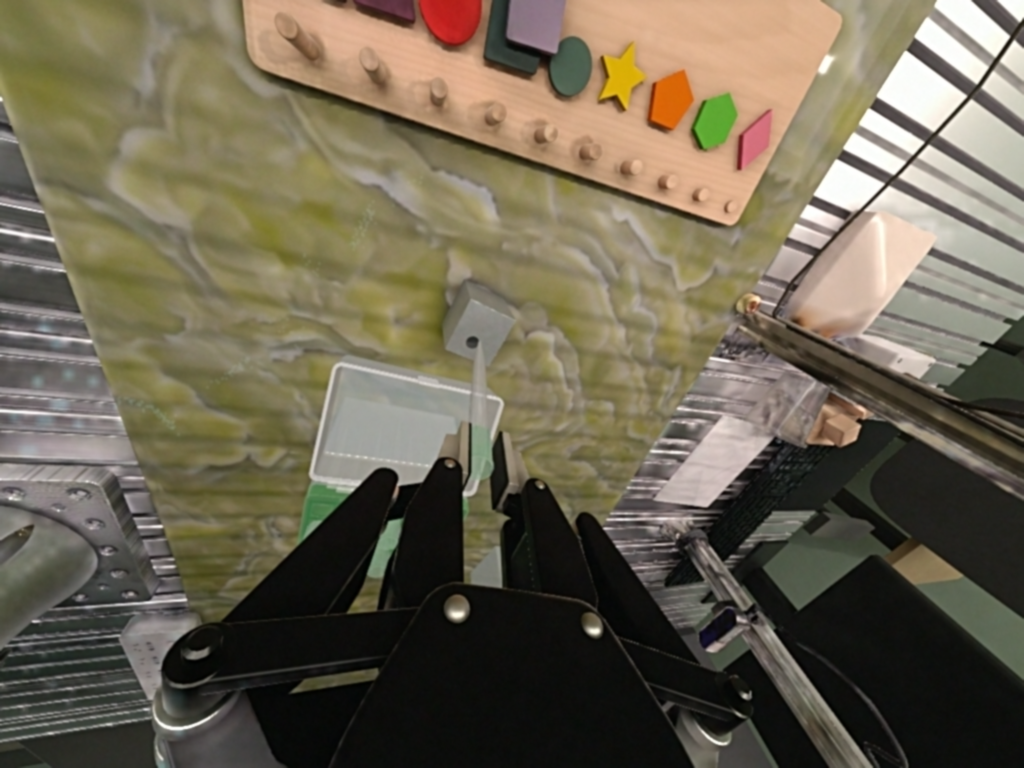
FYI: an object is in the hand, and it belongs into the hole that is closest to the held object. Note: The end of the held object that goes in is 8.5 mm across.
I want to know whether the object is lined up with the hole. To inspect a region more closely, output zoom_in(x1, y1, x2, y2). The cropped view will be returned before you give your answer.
zoom_in(410, 300, 510, 400)
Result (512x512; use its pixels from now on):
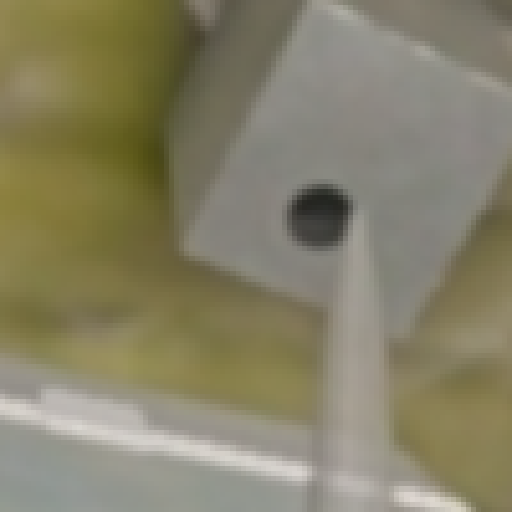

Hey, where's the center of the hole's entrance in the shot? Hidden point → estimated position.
(320, 217)

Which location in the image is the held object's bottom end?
(357, 212)

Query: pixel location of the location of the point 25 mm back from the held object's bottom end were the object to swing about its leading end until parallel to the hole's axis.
(378, 282)

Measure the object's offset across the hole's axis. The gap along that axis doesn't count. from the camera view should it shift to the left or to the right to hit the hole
to the left

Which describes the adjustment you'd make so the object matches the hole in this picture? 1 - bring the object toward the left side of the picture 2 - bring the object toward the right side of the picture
1

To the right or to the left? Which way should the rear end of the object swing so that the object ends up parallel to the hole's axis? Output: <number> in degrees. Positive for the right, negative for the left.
7

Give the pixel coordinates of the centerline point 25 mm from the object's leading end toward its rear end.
(356, 275)

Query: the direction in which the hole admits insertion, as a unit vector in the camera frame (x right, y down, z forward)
[-0.21, -0.54, 0.82]

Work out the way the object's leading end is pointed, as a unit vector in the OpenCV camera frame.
[-0.08, -0.50, 0.86]

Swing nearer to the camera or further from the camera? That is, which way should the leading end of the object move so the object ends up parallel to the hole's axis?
Nearer

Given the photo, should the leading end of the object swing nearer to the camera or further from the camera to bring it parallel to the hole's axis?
Nearer

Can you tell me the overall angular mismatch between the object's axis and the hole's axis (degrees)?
8
